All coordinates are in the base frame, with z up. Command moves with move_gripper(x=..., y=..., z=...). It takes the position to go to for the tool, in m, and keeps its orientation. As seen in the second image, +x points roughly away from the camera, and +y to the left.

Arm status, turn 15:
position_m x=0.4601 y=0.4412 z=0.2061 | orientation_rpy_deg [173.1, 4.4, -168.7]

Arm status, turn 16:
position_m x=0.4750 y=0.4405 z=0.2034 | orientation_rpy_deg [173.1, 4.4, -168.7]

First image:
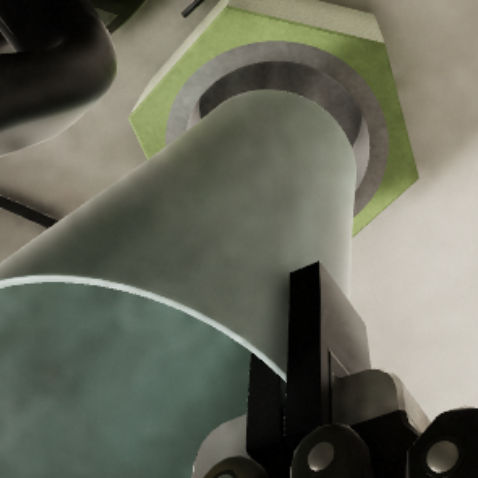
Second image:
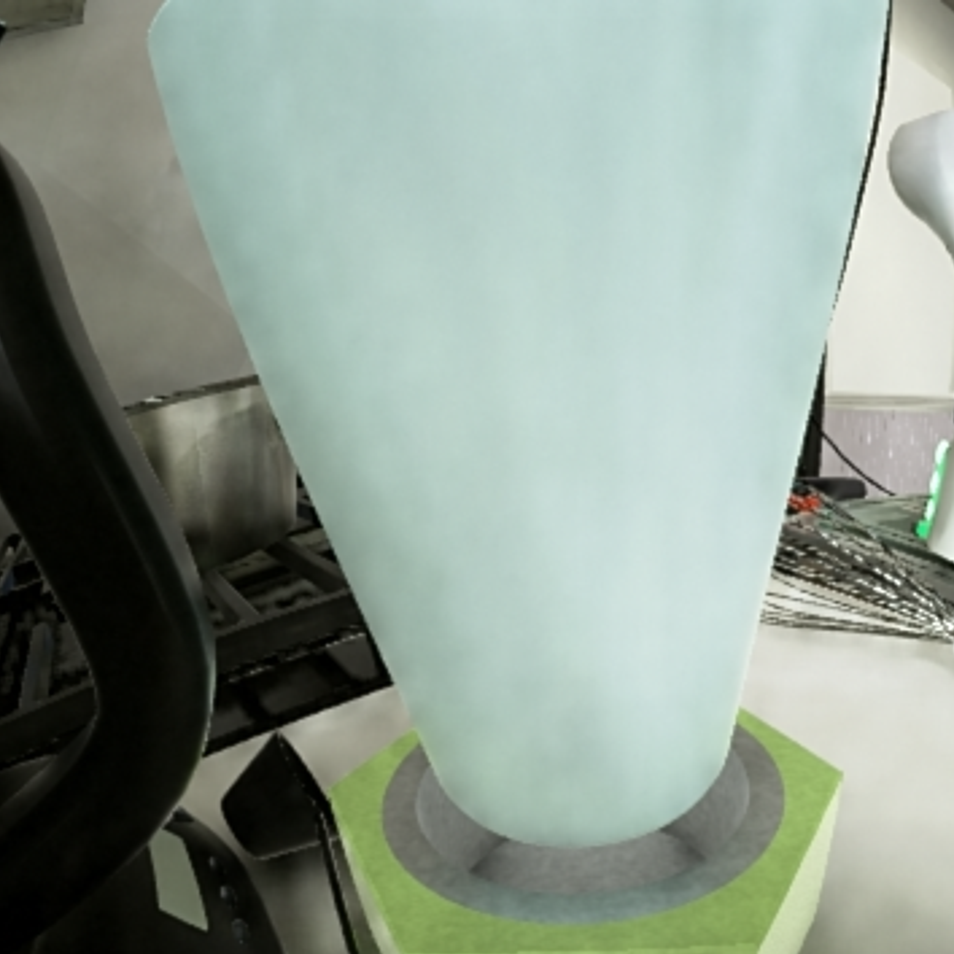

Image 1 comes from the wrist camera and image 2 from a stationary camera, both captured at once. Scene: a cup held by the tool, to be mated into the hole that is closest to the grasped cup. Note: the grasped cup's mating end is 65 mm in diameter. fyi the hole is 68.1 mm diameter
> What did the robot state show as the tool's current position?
x=0.4750 y=0.4405 z=0.2034
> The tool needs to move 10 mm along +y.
move_gripper(x=0.4750, y=0.4505, z=0.2034)
